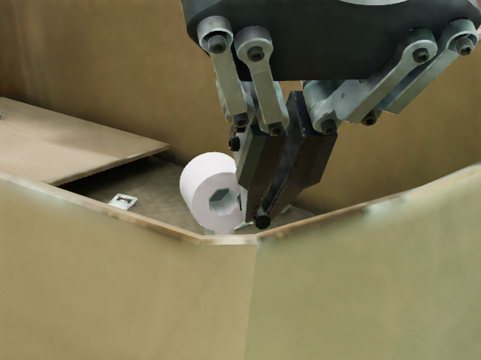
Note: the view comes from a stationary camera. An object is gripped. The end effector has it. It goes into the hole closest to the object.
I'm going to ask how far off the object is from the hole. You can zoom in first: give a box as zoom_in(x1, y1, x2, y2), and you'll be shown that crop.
zoom_in(180, 160, 310, 290)
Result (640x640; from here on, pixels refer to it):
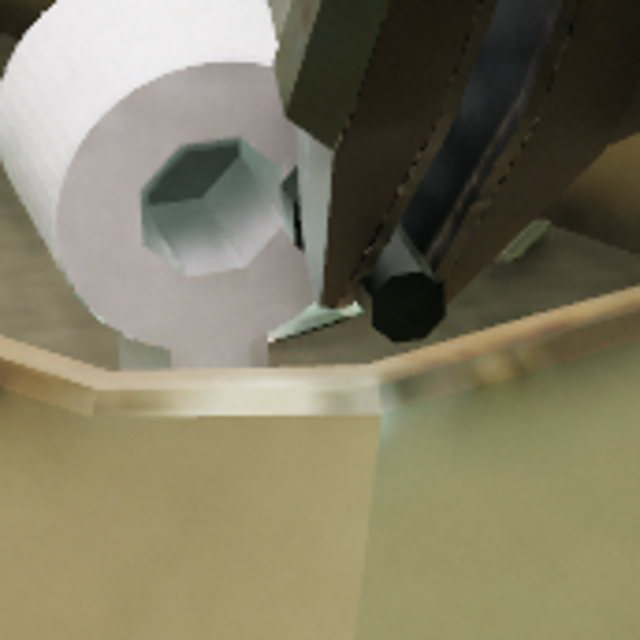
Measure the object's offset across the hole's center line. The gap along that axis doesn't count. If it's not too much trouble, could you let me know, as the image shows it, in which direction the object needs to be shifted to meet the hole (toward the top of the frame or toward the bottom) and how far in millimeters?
Toward the bottom of the frame, 1.7 mm
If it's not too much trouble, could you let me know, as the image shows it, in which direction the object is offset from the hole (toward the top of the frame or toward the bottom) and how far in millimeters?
Toward the top of the frame, 1.7 mm
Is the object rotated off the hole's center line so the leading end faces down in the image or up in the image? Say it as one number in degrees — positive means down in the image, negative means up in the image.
+2
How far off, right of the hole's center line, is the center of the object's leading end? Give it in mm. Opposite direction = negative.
+8.6
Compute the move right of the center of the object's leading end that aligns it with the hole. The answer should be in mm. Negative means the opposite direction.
-8.6
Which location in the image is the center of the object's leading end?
(335, 196)
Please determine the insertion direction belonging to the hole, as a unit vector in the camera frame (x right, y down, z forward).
[-0.26, -0.40, 0.88]
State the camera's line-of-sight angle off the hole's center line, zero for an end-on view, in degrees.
29
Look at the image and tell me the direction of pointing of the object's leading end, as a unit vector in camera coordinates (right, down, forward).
[-0.24, -0.37, 0.90]
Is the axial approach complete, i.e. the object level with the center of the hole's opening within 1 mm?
no
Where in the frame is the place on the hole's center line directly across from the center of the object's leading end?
(226, 229)
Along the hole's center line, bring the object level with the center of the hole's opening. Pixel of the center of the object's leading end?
(321, 174)
